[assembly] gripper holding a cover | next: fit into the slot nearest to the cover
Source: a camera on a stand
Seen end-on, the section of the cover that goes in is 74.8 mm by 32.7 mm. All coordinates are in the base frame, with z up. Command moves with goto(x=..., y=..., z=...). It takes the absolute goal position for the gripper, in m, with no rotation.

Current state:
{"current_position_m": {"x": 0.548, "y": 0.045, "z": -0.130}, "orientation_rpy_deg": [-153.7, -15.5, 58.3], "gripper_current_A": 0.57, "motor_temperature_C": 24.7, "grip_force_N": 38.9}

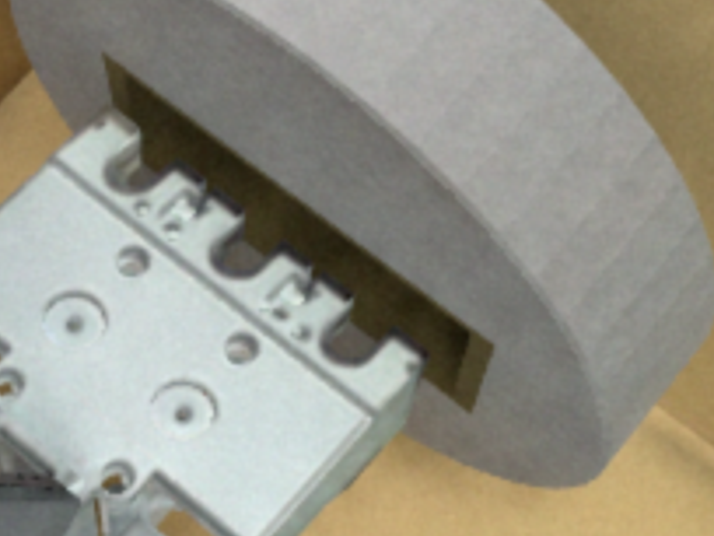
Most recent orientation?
[-153.7, -15.5, 58.3]
